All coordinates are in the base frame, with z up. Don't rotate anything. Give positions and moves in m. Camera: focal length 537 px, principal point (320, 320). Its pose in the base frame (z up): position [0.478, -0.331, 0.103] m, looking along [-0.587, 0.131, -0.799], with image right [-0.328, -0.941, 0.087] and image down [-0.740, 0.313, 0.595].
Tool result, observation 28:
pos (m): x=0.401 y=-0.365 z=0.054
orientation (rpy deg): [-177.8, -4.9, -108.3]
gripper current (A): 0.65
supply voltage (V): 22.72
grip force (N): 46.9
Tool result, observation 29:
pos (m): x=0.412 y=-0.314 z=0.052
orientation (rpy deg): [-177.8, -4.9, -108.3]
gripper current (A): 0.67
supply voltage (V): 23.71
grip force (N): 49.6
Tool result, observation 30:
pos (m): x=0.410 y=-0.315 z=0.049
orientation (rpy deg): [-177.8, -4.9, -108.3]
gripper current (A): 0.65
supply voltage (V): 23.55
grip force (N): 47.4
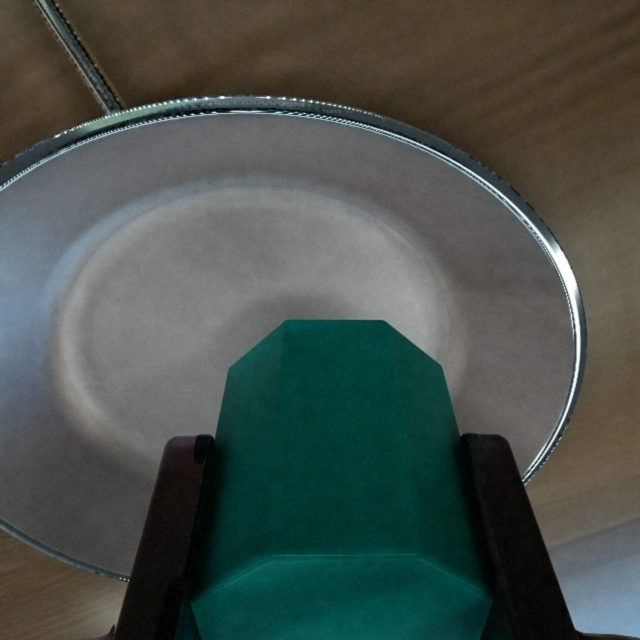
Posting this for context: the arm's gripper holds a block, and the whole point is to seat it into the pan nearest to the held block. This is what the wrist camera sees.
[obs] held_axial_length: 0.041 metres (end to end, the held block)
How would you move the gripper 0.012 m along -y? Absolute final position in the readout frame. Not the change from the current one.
x=0.410 y=-0.327 z=0.049

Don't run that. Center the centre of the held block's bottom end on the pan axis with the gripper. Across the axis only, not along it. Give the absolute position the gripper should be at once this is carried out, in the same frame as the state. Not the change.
x=0.399 y=-0.296 z=0.049

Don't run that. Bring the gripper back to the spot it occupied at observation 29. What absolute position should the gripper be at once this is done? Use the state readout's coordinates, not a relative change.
x=0.412 y=-0.314 z=0.052
